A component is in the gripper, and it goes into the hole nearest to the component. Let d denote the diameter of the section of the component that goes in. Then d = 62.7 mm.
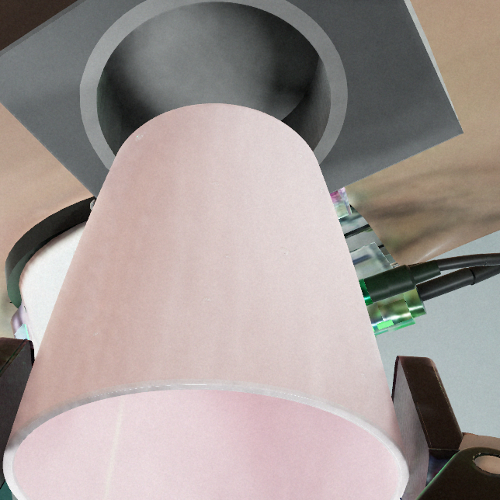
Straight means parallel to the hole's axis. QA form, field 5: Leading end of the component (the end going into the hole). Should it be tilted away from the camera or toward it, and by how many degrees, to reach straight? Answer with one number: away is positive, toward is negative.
2°

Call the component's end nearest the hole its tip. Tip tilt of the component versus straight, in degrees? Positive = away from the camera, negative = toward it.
-2°

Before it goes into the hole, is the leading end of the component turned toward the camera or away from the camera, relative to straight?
toward

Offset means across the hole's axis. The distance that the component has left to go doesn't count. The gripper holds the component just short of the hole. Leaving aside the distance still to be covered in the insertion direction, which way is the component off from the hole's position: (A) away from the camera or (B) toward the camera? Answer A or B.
A

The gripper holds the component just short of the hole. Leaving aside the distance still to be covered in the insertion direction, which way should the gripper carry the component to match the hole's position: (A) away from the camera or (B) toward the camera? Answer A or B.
B

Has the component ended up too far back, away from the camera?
Yes

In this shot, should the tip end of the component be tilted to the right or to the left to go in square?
It should be tilted to the left.

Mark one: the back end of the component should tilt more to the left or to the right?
right

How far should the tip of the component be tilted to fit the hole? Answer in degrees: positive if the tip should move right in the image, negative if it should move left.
-3°
